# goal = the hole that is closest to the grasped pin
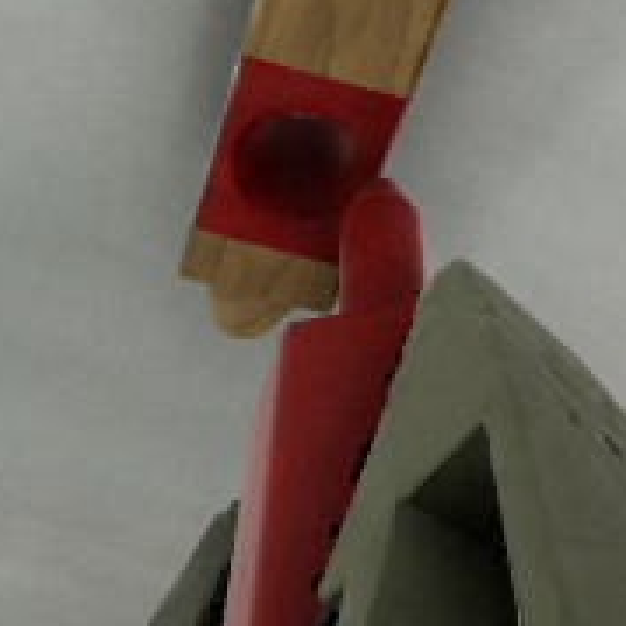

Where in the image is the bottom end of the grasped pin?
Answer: [380, 189]
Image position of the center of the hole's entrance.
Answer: [297, 166]
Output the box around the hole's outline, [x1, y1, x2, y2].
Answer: [235, 114, 359, 216]
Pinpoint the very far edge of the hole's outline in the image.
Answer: [293, 217]
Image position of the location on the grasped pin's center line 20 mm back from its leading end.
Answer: [383, 367]
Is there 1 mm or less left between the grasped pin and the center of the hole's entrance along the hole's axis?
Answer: Yes
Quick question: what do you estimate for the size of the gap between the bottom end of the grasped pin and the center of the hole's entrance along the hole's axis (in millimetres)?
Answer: 0 mm
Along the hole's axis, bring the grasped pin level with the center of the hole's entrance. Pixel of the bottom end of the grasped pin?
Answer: [381, 186]
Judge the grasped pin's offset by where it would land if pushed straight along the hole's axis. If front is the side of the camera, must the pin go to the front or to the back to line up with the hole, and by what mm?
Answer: To the front, 1 mm.
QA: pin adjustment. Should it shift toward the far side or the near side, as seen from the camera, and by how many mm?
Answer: Near side, 1 mm
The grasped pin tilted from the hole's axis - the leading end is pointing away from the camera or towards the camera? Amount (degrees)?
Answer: 0°
